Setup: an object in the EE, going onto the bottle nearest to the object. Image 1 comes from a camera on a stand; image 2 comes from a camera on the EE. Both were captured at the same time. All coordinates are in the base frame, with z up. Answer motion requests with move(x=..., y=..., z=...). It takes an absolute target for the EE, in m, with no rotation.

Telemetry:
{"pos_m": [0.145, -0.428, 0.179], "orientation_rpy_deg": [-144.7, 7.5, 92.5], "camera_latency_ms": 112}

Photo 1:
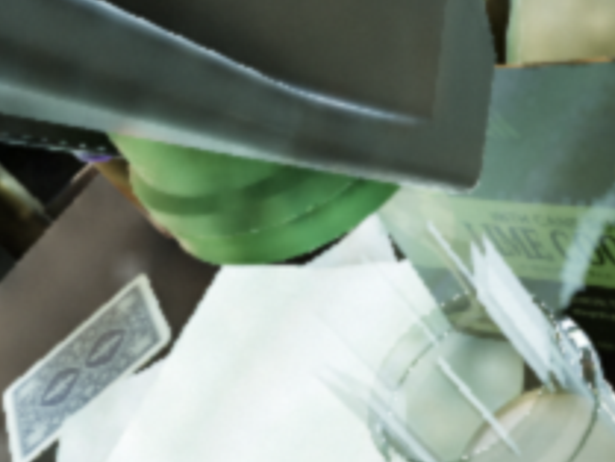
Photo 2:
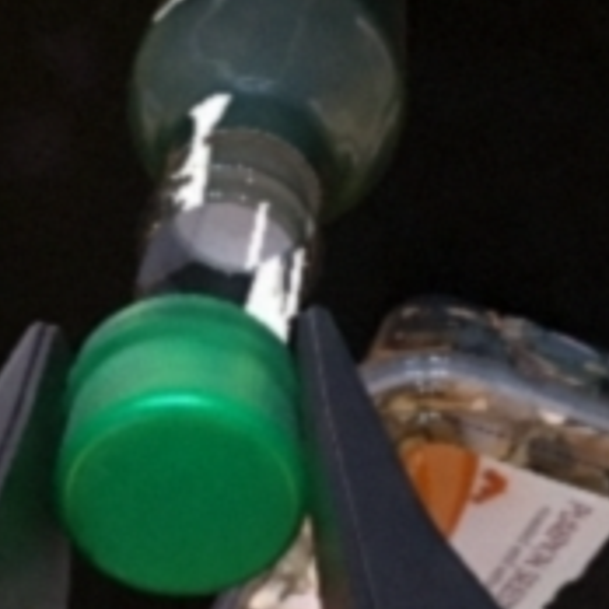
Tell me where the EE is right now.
[0.145, -0.428, 0.179]
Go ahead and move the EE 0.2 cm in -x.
move(x=0.143, y=-0.428, z=0.179)
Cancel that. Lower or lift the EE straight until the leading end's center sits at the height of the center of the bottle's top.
move(x=0.145, y=-0.428, z=0.161)
